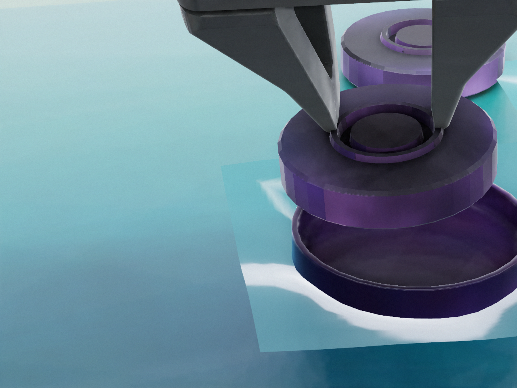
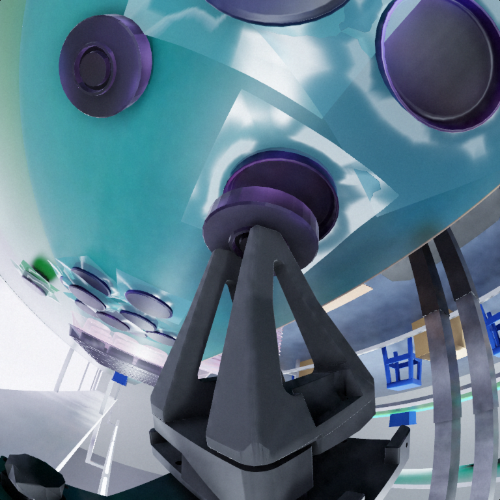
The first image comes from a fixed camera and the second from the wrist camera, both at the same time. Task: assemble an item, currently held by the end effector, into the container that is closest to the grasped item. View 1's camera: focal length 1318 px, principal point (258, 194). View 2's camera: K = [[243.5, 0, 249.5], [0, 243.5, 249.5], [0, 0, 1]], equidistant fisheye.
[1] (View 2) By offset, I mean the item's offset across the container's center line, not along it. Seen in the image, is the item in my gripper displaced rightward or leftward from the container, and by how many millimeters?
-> Leftward, 7.0 mm
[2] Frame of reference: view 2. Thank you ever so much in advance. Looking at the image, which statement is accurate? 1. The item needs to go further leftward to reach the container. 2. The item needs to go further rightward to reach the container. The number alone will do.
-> 2
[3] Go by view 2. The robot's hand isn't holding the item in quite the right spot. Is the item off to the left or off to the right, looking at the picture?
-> It's off to the left.
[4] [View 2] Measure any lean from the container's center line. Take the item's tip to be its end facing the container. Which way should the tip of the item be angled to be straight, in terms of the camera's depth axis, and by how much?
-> Away from the camera, 5°
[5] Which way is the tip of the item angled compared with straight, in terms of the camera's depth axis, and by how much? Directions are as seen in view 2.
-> Toward the camera, 5°
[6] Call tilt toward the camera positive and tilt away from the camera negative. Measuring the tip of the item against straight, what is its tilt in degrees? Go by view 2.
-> +5°
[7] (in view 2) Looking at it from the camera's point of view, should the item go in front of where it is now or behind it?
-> front
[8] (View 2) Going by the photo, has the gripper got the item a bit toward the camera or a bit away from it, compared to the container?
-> A bit away from the camera, 2.6 mm.
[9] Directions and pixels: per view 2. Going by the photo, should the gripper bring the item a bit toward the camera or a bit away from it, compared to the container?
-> A bit toward the camera, 2.6 mm.
